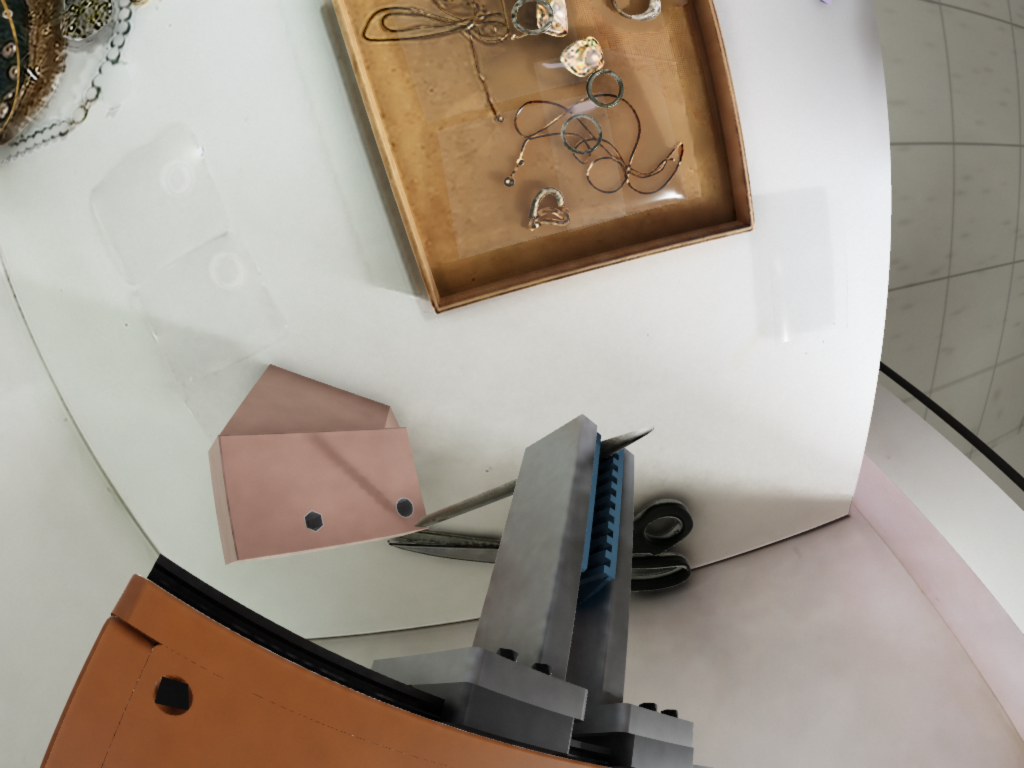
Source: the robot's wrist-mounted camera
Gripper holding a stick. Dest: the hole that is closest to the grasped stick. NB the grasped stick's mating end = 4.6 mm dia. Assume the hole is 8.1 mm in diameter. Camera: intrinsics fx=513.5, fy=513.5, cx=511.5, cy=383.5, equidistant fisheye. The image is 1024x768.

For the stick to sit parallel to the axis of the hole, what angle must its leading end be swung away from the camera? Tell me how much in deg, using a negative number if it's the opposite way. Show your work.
If it were straight, the stick would be seen about 33° from end-on
It's seen about 30° from end-on
Its tail end leans 33 - 30 = 3° nearer to the camera, so its leading end points further from the camera
Answer: -3
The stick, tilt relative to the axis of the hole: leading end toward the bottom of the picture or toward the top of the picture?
Down
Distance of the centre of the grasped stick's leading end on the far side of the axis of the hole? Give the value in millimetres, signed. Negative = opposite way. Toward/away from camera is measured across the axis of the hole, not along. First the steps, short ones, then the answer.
Leading end at (415, 525), hole at (404, 507)
Gap along the axis ≈ 2.5 mm
Pushed straight in, it lands at (412, 526)
Its miss has a component of 0.5 px further from the camera
Scale that way ≈ 1.97 px/mm
Offset = 0.5 / 1.97 = 0.3 mm
Answer: 0.3
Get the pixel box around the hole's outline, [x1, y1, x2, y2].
[396, 498, 412, 516]
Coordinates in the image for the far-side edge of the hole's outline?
(412, 505)
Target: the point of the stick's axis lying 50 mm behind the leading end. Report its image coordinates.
(483, 499)
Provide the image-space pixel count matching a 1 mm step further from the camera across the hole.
2.0
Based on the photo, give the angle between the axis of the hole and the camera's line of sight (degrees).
32 degrees
